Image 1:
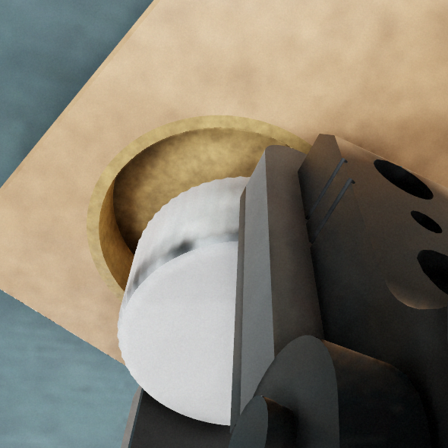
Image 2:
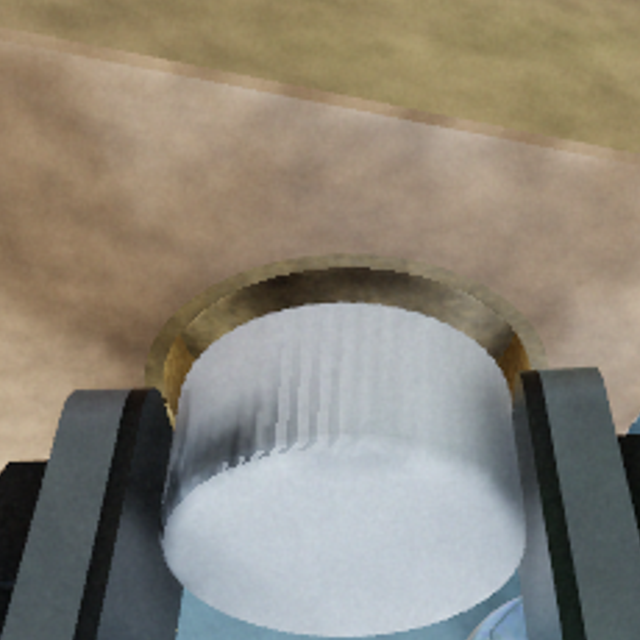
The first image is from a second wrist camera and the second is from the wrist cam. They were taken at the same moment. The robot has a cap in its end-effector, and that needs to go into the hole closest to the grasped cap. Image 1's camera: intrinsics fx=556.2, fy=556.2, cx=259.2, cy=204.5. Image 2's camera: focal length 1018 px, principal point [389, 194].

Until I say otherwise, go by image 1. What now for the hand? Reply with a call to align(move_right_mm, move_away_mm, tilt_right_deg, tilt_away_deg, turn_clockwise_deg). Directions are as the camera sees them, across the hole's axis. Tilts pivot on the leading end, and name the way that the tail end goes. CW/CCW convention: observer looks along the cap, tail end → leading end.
align(-3.5, -1.4, -2, 0, 0)
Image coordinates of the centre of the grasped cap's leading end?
[244, 267]
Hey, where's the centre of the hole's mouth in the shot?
[223, 242]
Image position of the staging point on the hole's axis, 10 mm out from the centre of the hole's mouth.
[219, 283]
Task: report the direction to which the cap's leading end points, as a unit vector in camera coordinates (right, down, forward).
[-0.04, -0.51, 0.86]
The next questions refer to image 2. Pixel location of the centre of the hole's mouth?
[348, 391]
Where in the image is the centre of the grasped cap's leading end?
[346, 404]
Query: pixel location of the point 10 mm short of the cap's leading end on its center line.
[345, 494]
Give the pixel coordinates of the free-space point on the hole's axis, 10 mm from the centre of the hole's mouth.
[348, 478]
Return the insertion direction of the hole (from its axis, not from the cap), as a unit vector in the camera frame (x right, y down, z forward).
[-0.03, -0.68, 0.73]
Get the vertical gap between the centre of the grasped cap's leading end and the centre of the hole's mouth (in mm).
4.2
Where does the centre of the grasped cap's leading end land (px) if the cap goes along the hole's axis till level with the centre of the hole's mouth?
[346, 369]
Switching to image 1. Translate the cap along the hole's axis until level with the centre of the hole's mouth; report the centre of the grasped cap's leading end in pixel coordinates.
[245, 251]
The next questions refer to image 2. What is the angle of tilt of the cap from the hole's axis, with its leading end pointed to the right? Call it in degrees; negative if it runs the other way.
0
